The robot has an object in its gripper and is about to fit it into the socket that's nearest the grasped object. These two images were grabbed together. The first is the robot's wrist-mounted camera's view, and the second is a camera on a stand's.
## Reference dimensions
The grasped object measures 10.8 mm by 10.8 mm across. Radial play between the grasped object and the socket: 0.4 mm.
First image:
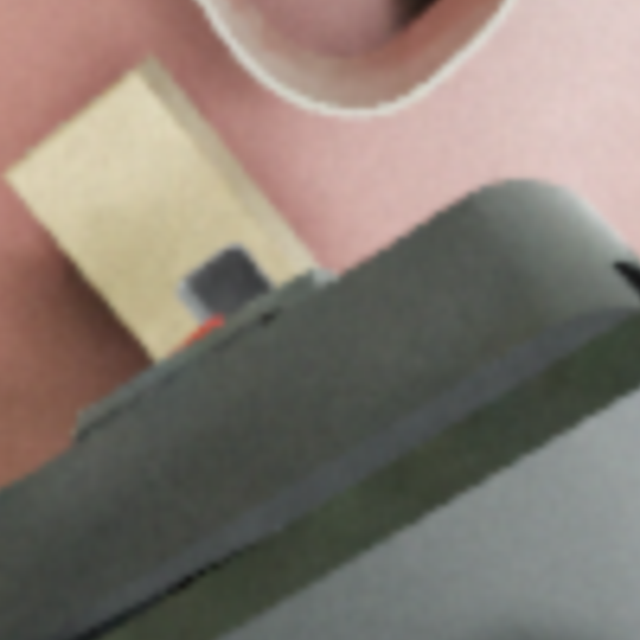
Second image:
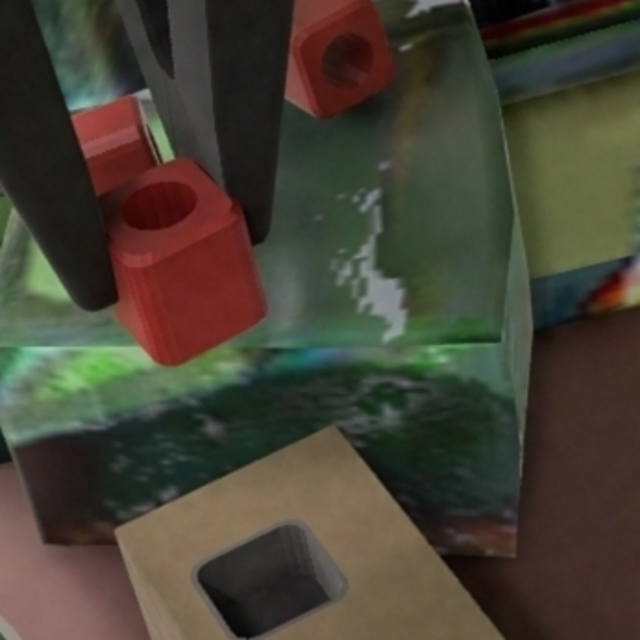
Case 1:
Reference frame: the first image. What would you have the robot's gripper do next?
Roll the object 3.5° clockwise, as seen from its back end. Then guide it straight in.
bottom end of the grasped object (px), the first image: (215, 370)
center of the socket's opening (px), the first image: (229, 295)
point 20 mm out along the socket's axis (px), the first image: (221, 337)
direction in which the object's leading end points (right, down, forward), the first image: [0.02, -0.25, 0.97]
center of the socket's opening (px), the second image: (268, 580)
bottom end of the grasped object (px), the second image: (192, 317)
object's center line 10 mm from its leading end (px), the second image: (164, 224)
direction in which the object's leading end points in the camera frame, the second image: [0.17, 0.69, 0.70]
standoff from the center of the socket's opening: 33.7 mm
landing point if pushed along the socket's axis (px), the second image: (266, 582)
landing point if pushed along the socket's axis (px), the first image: (231, 294)
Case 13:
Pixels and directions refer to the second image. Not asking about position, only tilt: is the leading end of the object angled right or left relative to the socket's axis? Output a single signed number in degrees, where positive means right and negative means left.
0.9
